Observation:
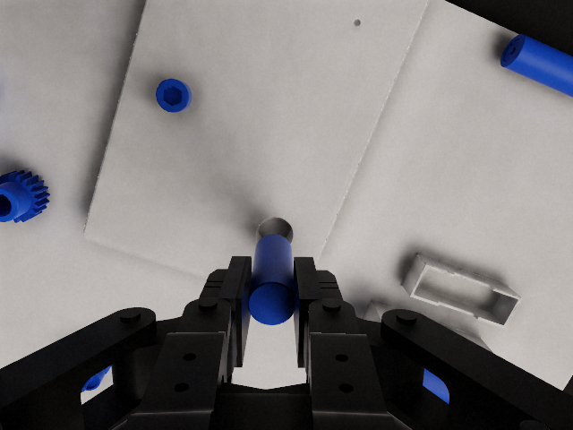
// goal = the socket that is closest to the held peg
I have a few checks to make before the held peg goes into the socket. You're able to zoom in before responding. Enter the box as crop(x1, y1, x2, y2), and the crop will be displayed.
crop(200, 180, 340, 320)
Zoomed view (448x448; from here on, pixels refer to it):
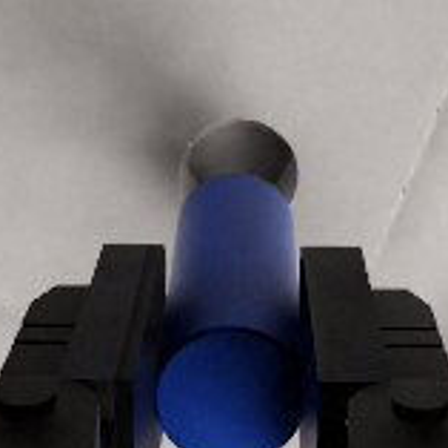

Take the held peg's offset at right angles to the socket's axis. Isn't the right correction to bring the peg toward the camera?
Yes

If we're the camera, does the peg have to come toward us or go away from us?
toward us

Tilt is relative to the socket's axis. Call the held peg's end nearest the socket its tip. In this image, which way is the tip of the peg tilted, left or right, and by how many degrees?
Right, 2 degrees

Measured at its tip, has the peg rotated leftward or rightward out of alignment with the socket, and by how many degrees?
Rightward, 2°
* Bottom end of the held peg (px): (235, 227)
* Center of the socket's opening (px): (239, 175)
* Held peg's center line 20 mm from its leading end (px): (233, 285)
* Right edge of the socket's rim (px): (297, 171)
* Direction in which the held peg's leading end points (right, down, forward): [-0.02, -0.28, 0.96]
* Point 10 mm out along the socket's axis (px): (240, 199)
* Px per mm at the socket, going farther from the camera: 6.6
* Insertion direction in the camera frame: [-0.05, -0.28, 0.96]
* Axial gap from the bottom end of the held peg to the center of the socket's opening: 0.010 m
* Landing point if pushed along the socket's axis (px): (234, 201)
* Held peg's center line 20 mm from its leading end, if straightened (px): (238, 285)
